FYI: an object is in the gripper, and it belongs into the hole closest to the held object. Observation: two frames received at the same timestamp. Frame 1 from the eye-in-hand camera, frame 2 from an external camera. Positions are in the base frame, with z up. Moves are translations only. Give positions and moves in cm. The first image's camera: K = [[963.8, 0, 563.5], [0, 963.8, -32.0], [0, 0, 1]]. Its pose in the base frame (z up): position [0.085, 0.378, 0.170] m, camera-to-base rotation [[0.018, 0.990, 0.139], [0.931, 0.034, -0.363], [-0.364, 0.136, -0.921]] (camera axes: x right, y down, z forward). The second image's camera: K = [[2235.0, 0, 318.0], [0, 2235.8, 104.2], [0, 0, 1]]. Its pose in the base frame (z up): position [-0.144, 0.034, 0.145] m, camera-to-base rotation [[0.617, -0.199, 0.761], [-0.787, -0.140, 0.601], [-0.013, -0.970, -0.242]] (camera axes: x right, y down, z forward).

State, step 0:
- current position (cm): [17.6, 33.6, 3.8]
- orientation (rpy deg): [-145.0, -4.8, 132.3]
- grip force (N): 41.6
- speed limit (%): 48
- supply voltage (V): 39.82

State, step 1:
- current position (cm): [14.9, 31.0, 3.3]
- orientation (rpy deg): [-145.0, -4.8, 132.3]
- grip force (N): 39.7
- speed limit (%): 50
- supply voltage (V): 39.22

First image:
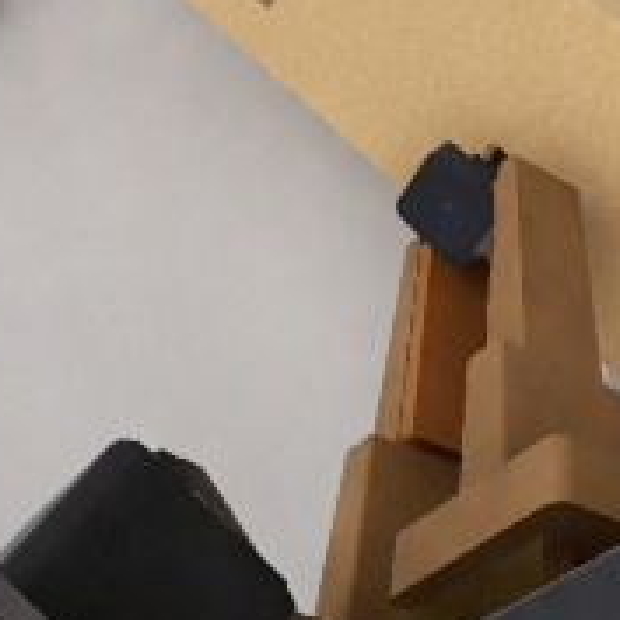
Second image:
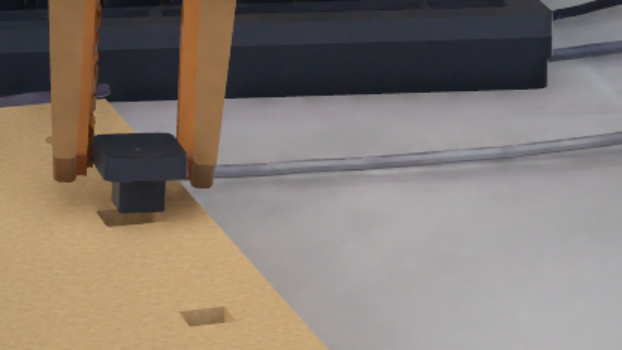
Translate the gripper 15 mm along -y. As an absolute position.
[14.9, 29.5, 3.3]

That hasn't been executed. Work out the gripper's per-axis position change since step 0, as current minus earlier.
[-2.7, -2.6, -0.5]

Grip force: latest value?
39.7 N
